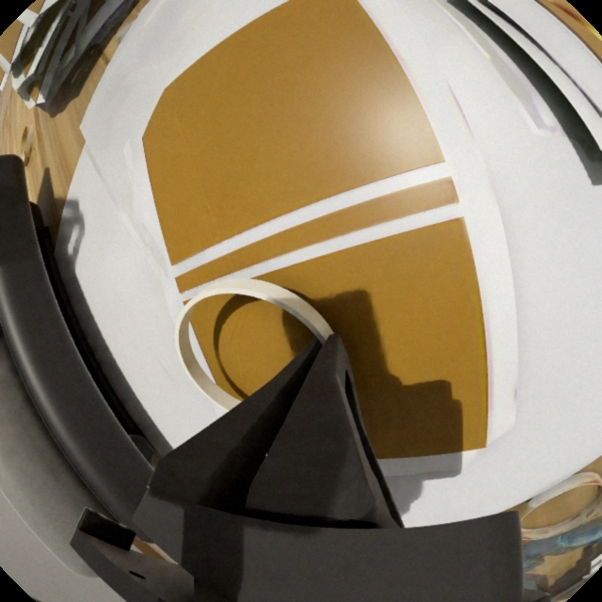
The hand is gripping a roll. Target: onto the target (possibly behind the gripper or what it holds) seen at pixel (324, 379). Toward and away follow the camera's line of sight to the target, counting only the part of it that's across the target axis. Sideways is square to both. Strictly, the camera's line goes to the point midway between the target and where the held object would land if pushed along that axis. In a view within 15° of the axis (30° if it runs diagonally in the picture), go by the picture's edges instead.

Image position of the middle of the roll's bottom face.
(257, 357)
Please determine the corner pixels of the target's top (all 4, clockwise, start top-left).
(180, 301), (464, 214), (487, 449), (249, 452)
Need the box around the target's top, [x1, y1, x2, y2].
[180, 214, 487, 452]
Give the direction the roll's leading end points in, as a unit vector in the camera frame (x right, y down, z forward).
[0.24, -0.45, 0.86]
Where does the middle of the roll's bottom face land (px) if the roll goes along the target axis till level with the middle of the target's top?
(270, 345)
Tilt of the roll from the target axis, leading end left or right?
Left
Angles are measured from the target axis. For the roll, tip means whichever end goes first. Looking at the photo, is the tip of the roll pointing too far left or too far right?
It's pointing too far left.
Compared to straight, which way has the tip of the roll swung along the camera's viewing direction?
Toward the camera
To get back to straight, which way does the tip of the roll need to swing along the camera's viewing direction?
Away from the camera
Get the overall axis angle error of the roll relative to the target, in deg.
12.8°
